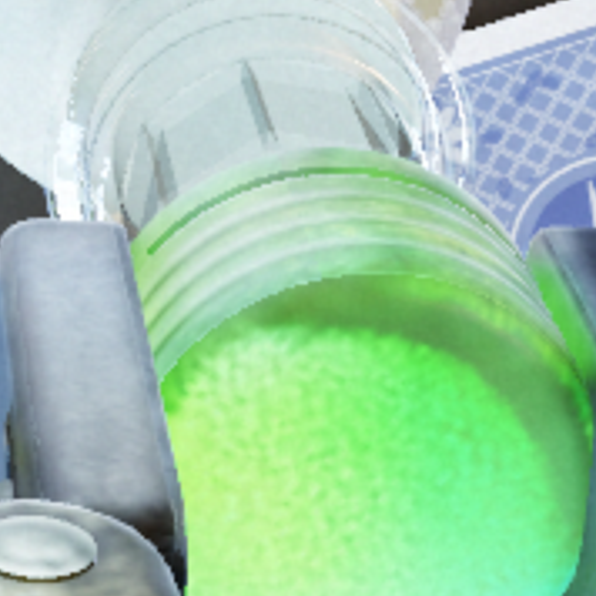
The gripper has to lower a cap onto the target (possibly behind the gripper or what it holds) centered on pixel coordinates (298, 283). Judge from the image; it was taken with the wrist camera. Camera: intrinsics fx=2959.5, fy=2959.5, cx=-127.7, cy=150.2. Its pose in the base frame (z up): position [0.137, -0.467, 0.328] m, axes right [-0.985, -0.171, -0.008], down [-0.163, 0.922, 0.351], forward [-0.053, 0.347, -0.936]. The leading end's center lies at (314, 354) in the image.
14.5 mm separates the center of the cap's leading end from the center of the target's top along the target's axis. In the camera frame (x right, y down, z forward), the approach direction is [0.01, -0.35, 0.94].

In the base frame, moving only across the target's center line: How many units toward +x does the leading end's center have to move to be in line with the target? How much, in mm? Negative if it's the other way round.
-1
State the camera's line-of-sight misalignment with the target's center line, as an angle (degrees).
24 degrees
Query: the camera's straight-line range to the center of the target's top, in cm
18.5 cm
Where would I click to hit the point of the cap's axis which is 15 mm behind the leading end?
(356, 476)
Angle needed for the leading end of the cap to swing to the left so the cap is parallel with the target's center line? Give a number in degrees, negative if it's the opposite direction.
-1
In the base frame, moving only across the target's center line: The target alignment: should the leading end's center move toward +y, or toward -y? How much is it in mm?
+y, 2 mm
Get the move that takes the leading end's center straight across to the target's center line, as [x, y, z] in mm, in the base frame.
[-1.3, 1.6, 0.0]
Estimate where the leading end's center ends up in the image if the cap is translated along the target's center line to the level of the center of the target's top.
(283, 256)
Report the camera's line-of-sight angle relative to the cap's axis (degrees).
27 degrees
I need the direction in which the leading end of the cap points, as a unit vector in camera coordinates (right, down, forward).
[-0.01, -0.36, 0.93]
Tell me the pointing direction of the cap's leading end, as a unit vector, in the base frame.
[0.02, -0.01, -1.00]
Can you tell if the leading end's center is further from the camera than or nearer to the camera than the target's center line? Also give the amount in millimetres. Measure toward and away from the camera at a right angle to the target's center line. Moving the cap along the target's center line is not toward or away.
Nearer, 2 mm
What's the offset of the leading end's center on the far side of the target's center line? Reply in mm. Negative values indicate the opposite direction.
-2
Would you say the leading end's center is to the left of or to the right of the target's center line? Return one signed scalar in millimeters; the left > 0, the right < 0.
0
